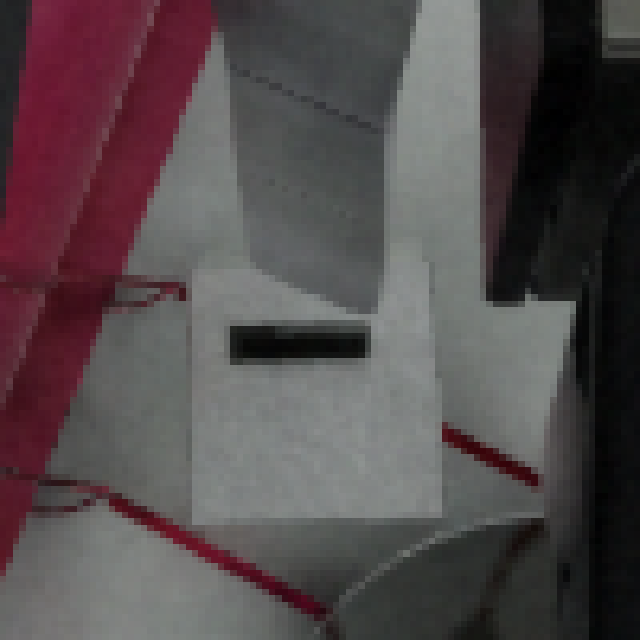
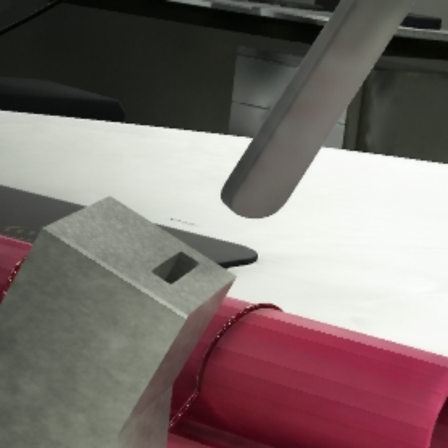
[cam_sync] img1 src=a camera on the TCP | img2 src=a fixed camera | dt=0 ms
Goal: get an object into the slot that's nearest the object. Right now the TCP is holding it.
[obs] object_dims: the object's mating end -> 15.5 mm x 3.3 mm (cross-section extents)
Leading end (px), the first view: (315, 280)
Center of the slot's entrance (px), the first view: (299, 341)
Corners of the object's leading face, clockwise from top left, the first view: (269, 243), (373, 289), (362, 317), (258, 271)
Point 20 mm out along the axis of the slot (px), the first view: (298, 329)
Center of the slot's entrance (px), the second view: (176, 267)
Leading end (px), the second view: (243, 212)
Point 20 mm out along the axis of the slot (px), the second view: (232, 171)
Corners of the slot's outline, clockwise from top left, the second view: (149, 271), (180, 250), (200, 263), (171, 284)
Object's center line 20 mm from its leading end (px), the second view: (306, 115)
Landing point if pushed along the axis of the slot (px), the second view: (199, 287)
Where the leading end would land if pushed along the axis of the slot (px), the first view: (315, 291)

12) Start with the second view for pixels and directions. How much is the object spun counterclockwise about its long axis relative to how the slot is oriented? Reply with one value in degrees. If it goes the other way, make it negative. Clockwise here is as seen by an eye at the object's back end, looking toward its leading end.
-25

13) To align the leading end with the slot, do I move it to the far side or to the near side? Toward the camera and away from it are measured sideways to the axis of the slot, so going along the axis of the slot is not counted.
Far side

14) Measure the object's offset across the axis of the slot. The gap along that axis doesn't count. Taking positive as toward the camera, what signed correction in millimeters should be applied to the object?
-2.9 mm

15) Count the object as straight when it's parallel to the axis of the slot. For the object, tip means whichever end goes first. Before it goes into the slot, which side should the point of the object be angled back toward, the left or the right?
It should be angled back toward the right.

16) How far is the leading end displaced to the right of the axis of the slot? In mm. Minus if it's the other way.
5.0

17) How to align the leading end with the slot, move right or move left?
Left

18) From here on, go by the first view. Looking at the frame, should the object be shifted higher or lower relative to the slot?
Lower

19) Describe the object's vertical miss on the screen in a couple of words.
Too far up
